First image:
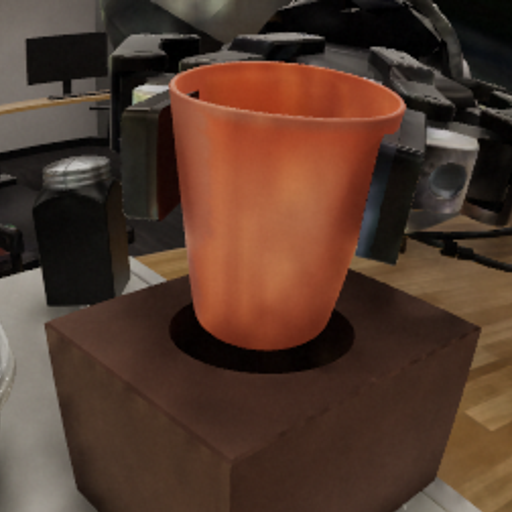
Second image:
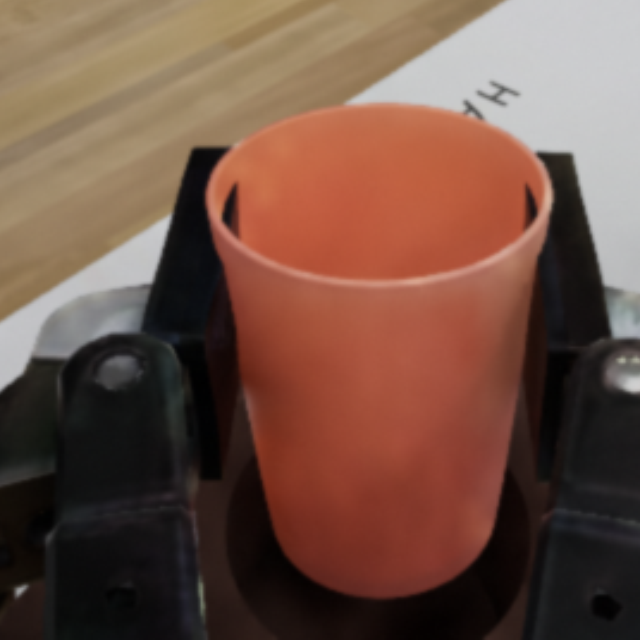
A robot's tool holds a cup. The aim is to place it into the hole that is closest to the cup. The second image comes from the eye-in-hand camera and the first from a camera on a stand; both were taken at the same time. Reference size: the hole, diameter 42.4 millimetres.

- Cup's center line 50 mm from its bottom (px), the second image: (380, 197)

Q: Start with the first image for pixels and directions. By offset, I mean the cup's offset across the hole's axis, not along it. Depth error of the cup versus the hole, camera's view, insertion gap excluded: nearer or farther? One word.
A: farther

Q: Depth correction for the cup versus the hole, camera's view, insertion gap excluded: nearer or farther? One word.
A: nearer
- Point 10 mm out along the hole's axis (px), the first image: (264, 285)
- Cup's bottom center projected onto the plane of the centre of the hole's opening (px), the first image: (261, 324)

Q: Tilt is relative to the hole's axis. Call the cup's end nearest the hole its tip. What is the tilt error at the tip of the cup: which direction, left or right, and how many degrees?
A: Left, 3°

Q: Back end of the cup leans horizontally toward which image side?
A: Right
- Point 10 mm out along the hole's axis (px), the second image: (384, 480)
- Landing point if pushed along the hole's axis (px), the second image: (382, 528)
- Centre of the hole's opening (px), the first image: (262, 325)
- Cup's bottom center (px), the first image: (261, 310)
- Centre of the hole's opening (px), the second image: (379, 523)

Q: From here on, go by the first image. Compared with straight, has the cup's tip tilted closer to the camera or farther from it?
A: Farther from the camera.

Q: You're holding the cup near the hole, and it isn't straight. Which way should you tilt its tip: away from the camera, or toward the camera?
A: toward
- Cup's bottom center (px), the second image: (384, 513)

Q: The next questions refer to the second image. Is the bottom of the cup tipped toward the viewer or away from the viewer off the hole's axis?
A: Toward

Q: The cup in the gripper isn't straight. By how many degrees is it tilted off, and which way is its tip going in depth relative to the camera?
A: 11°, tip toward the camera
